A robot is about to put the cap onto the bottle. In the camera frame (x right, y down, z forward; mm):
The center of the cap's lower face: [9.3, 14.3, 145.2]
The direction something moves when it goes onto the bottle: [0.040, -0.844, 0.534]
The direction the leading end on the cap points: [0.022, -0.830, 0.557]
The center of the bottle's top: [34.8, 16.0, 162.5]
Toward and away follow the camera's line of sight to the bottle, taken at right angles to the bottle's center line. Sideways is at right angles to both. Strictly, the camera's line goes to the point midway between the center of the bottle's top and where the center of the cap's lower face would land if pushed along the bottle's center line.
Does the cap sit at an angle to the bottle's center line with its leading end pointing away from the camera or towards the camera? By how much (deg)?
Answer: Away, 1.4 degrees

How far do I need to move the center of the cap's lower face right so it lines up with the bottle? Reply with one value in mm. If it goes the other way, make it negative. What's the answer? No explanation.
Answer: 22.8

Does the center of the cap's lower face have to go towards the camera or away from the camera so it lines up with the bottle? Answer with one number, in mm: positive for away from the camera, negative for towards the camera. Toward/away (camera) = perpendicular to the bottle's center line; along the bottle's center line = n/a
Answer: 18.8

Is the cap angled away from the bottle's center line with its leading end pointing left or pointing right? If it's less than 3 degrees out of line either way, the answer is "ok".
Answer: ok
